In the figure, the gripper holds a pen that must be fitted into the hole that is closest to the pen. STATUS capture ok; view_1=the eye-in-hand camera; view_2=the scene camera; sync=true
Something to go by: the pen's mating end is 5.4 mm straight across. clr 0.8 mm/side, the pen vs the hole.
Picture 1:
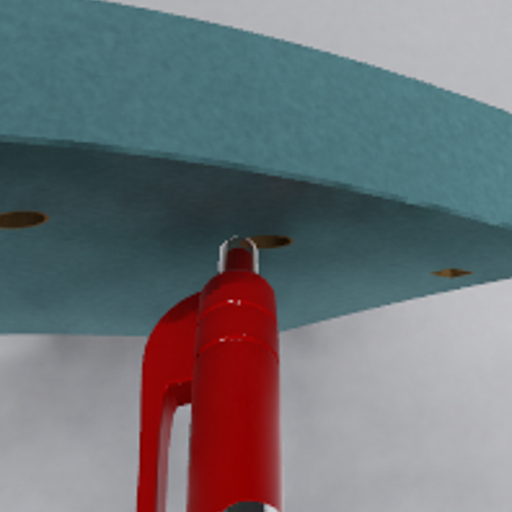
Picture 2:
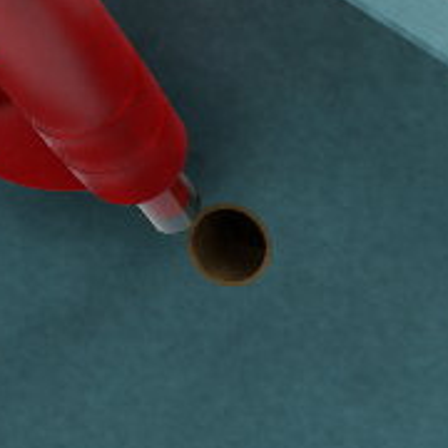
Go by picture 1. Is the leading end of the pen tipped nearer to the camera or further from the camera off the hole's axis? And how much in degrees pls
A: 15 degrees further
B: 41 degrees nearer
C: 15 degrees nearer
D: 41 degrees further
D
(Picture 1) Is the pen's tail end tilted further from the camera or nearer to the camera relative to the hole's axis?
Nearer
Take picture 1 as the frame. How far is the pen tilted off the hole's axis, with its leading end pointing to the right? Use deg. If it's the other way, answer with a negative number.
1
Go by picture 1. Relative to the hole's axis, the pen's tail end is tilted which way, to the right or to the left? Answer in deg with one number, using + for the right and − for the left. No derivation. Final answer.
-1
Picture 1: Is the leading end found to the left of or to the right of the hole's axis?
Left
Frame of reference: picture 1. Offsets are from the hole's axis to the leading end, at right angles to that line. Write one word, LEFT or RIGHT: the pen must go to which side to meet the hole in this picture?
RIGHT
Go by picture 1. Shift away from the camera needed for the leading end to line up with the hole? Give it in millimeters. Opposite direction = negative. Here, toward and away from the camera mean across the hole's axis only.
3.7
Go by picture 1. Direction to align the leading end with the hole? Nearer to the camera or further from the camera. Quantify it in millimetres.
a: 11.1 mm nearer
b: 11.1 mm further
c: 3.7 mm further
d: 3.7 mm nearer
c
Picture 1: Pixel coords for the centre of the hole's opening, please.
(266, 242)
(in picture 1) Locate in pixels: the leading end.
(238, 247)
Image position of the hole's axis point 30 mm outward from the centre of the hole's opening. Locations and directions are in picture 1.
(276, 438)
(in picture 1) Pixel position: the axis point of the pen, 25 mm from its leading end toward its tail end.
(237, 355)
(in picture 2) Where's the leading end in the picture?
(178, 212)
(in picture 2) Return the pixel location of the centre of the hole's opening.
(228, 245)
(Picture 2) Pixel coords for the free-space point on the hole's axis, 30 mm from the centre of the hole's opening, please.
(133, 356)
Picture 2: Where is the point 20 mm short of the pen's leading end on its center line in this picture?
(107, 118)
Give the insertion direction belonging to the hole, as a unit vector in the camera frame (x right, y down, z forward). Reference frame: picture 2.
[0.24, -0.26, 0.93]
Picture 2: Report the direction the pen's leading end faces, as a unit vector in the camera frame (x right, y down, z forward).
[0.26, 0.43, 0.86]
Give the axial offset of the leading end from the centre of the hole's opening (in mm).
1.6
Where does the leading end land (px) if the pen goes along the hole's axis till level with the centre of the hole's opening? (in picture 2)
(182, 207)
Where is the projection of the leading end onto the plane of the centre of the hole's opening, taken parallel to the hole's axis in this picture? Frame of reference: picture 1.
(238, 237)
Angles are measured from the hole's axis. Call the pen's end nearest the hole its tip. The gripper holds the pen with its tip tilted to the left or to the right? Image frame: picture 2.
The tip is tilted to the right.
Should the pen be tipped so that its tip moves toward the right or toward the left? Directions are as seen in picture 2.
Its tip should move toward the left.
